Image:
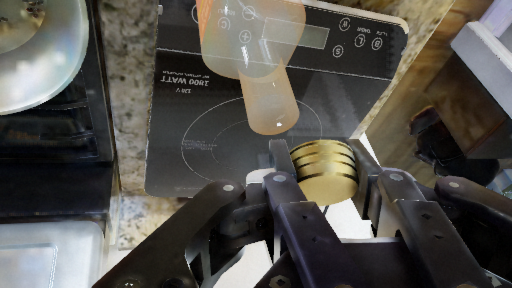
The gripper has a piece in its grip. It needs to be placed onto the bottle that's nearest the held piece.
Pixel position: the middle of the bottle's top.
(274, 118)

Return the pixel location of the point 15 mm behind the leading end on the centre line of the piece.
(322, 188)

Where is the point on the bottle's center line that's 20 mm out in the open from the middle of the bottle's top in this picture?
(282, 151)

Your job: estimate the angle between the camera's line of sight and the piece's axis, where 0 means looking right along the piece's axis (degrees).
59 deg

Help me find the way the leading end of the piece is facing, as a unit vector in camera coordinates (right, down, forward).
[-0.03, -0.82, 0.57]

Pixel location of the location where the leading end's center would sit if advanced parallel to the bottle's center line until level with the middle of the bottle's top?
(305, 120)

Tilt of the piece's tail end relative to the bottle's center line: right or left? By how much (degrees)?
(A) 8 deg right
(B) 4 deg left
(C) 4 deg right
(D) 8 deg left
D

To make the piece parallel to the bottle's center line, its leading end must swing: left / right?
Left

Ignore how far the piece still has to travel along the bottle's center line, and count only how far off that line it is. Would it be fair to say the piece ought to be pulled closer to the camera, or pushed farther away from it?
pulled

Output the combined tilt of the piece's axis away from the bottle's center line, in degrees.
9 deg
